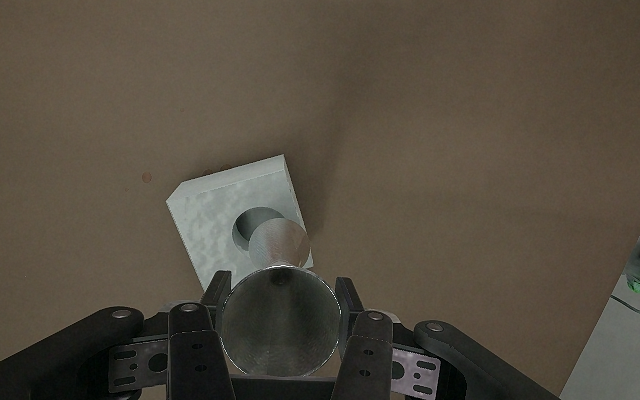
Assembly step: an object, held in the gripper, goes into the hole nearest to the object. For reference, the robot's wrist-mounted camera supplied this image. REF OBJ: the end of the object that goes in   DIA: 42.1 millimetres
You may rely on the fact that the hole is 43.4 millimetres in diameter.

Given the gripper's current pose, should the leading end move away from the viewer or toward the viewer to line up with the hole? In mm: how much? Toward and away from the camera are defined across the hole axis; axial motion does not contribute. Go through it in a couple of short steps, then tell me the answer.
Leading end at (279,248), hole at (261,234)
Gap along the axis ≈ 25.7 mm
Pushed straight in, it lands at (279,232)
Its miss has a component of 1.8 px toward the viewer
Scale that way ≈ 1.22 px/mm
Offset = 1.8 / 1.22 = 1.5 mm
So: away, 1.5 mm
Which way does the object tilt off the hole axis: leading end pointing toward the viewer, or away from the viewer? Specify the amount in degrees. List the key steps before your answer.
If it were straight, the object would be seen about 26° from end-on
It's seen about 15° from end-on
Its back end leans 26 - 15 = 11° toward the viewer, so its leading end points away from the viewer
So: away, 11°
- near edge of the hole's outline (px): (262,206)
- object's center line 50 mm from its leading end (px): (280,270)
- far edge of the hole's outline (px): (260,259)
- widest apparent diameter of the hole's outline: 59 px
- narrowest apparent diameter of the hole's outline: 53 px
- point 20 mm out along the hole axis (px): (260,245)
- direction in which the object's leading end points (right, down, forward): [-0.11, -0.13, 0.98]
